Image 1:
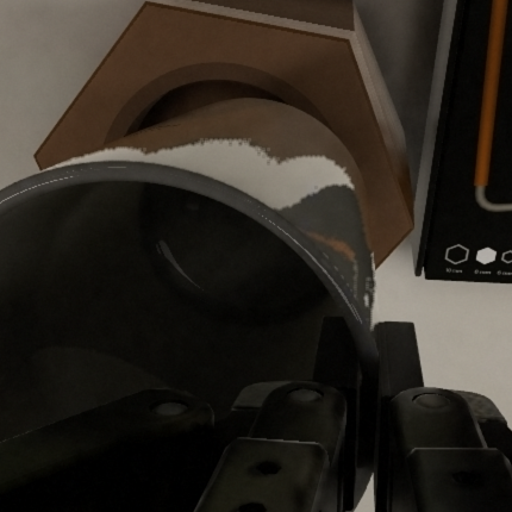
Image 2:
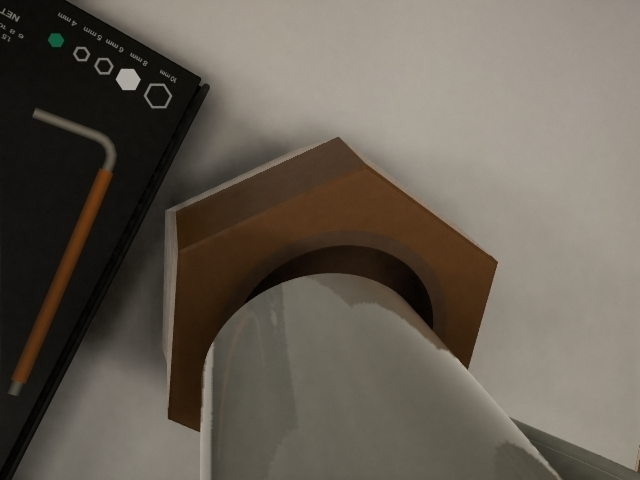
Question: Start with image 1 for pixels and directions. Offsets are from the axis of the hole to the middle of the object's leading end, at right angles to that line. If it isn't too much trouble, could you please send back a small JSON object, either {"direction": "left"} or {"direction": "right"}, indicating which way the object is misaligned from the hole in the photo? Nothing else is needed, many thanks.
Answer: {"direction": "right"}
